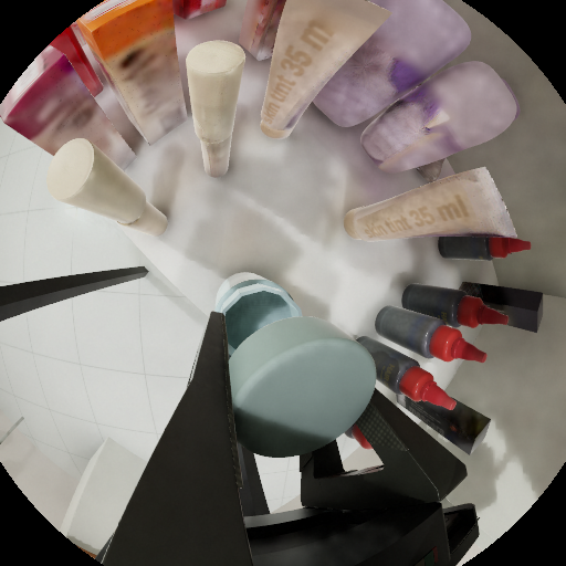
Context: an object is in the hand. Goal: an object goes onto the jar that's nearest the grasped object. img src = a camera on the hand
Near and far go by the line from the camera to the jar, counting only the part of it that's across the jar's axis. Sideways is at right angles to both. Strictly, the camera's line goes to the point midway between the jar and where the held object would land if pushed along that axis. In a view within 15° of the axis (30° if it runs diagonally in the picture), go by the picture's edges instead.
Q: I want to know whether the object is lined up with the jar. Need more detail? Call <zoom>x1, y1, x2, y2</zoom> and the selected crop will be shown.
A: <zoom>150, 240, 390, 480</zoom>
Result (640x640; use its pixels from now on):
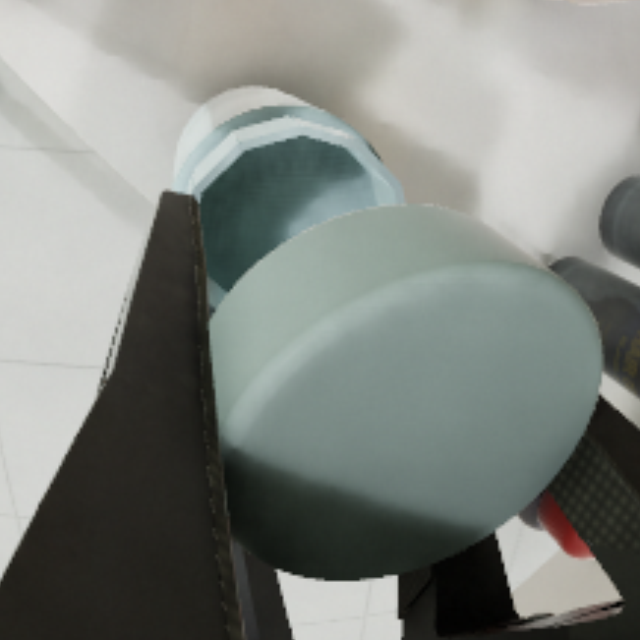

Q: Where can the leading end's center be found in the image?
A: [373, 367]

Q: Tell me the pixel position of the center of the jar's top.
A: [299, 244]

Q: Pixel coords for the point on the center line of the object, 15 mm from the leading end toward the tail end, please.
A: [430, 452]

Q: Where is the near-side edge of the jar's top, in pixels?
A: [240, 142]

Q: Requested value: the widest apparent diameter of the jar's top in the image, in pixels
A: 233 px

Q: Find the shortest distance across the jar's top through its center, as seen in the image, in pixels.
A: 217 px

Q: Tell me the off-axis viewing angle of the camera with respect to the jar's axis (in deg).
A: 21 degrees

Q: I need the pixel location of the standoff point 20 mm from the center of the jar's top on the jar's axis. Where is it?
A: [328, 294]

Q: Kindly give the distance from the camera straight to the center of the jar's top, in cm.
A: 9.4 cm

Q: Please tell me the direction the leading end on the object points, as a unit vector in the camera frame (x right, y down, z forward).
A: [-0.34, -0.24, 0.91]

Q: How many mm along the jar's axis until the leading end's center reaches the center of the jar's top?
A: 27.4 mm

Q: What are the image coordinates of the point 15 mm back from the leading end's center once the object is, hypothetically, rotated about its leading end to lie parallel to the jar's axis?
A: [420, 439]

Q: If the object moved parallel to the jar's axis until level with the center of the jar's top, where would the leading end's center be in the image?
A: [322, 283]

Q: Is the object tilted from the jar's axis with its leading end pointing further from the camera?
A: no

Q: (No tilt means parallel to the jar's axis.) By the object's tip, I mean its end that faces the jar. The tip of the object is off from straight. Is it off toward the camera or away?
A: toward

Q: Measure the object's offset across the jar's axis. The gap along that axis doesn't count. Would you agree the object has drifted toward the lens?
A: No

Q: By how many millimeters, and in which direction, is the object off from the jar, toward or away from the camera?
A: 7.5 mm away from the camera
